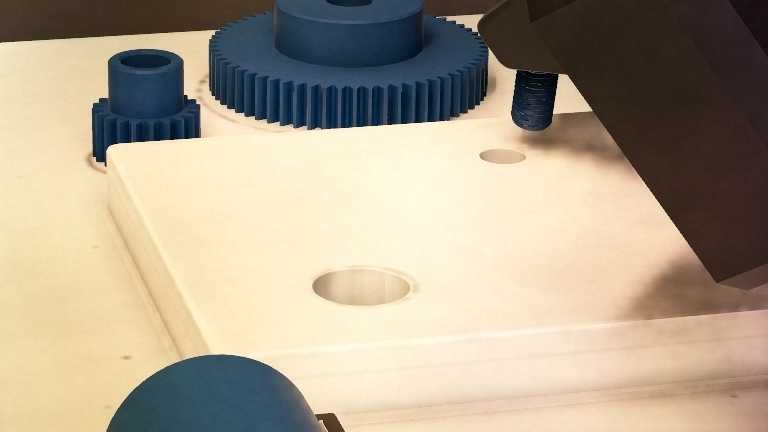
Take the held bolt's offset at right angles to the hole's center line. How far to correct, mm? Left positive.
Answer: 5.3 mm
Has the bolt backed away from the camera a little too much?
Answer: Yes
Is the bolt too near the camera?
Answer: No
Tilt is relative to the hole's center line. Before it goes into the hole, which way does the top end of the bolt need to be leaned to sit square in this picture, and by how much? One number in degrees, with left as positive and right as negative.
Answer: 4°
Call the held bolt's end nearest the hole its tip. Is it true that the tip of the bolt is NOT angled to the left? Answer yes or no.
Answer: no
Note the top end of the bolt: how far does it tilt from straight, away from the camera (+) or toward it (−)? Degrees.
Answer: -18°
